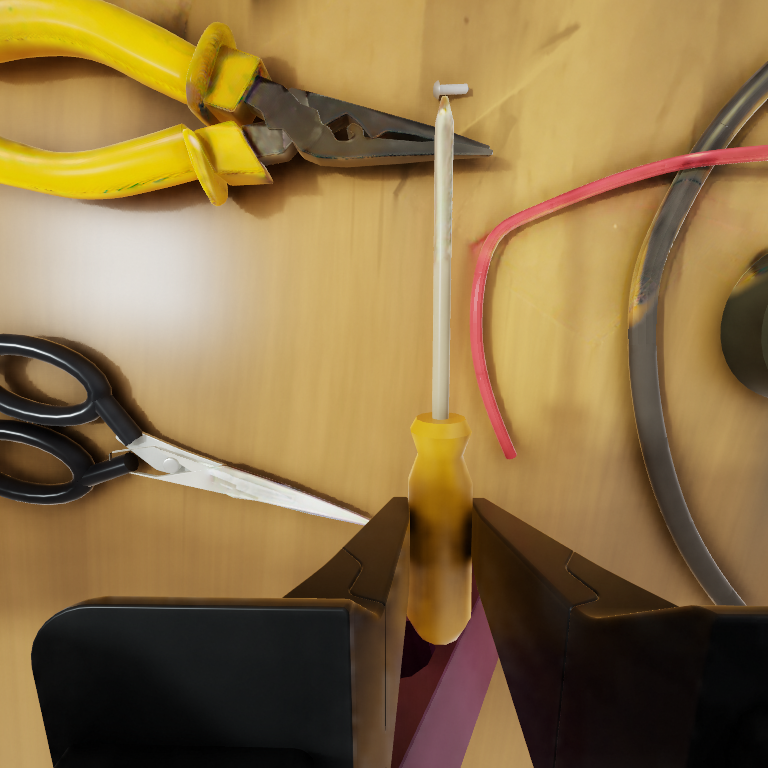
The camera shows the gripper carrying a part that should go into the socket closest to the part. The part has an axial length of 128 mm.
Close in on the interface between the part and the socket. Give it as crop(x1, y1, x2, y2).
crop(310, 430, 630, 750)
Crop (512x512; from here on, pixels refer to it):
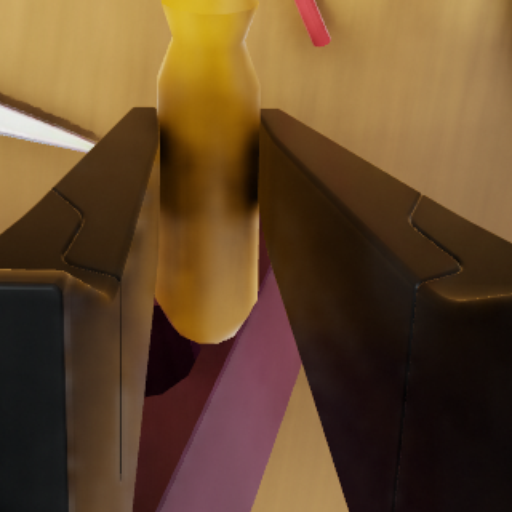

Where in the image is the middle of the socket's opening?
(145, 348)

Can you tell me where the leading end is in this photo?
(204, 320)

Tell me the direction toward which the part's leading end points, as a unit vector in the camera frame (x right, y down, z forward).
[0.01, 0.99, 0.17]

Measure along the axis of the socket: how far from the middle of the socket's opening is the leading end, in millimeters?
4.8 mm

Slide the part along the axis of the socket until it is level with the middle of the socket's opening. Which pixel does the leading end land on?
(210, 345)

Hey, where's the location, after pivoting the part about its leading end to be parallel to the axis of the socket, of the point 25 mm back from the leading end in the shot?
(170, 186)

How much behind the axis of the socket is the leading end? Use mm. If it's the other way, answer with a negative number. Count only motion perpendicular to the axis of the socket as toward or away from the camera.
-3.4

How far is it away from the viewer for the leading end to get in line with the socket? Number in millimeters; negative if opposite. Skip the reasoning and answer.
3.4

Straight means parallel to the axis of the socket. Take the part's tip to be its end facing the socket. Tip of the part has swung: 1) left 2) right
1

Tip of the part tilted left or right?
Left
